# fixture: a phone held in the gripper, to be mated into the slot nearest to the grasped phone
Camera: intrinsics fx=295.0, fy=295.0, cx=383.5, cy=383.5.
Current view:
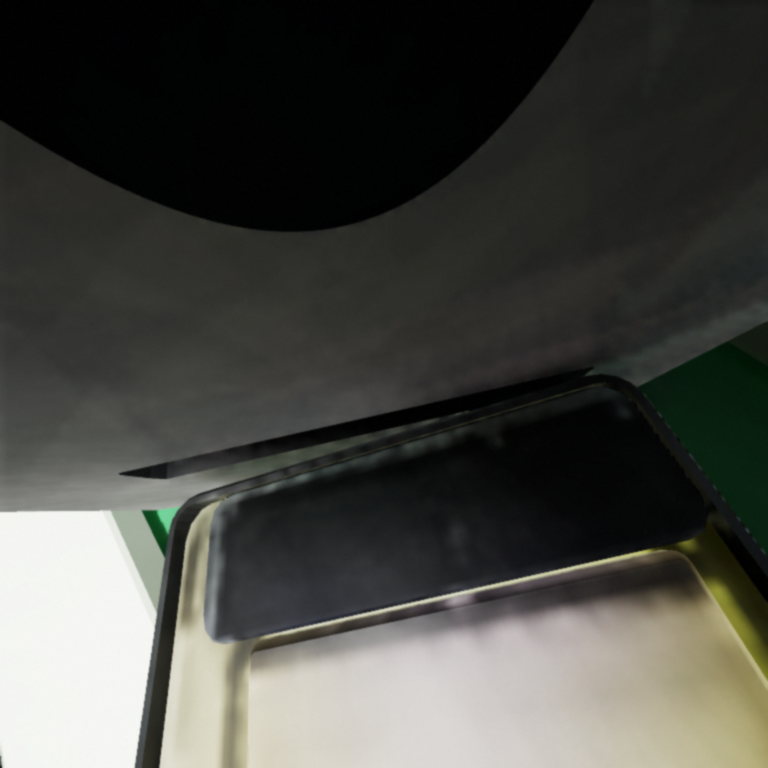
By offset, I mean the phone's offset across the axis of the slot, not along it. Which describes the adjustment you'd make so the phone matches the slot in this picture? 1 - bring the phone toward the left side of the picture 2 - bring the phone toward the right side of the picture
1
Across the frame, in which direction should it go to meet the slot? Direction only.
left
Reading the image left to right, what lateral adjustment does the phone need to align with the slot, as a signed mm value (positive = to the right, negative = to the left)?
-1.8 mm
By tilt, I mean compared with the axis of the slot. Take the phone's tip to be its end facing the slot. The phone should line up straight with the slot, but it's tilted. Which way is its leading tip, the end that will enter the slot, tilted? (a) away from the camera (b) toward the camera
a
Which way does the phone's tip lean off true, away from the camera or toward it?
Away
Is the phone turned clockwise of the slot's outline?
No.
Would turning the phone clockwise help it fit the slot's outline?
Yes.
